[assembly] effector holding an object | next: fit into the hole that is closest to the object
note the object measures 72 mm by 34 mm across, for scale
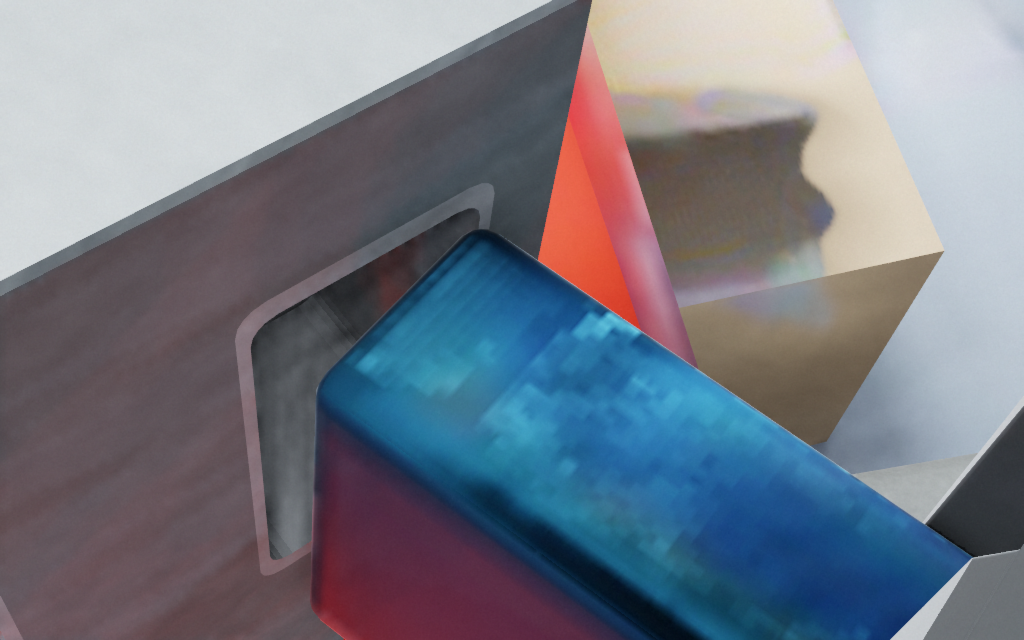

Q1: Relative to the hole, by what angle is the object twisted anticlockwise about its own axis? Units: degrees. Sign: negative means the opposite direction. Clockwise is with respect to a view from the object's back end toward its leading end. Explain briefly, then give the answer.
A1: Across its leading end, its midline runs from (304, 509) to (449, 355)
Matched to the hole, that would run from (304, 510) to (449, 354)
So it's rolled about 1° clockwise
Answer: -1

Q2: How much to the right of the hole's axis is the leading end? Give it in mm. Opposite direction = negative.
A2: -0.7

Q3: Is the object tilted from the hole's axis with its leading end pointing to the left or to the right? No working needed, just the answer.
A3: Left

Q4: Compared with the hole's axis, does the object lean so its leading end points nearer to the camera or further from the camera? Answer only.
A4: Nearer

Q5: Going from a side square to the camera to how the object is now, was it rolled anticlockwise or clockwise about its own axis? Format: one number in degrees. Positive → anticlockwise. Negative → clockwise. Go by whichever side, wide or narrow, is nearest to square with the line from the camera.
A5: -24

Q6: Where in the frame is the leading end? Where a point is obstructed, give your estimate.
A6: (379, 429)

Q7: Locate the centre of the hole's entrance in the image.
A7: (365, 403)

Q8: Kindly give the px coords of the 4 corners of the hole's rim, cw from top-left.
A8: (249, 330), (482, 198), (446, 454), (271, 566)

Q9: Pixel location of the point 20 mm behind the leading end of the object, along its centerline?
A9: (492, 512)

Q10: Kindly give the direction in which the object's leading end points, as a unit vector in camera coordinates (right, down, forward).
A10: [-0.80, -0.56, 0.23]

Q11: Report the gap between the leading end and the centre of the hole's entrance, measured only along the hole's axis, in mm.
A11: 5.8

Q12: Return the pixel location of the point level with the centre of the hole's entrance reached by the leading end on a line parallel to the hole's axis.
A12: (356, 400)
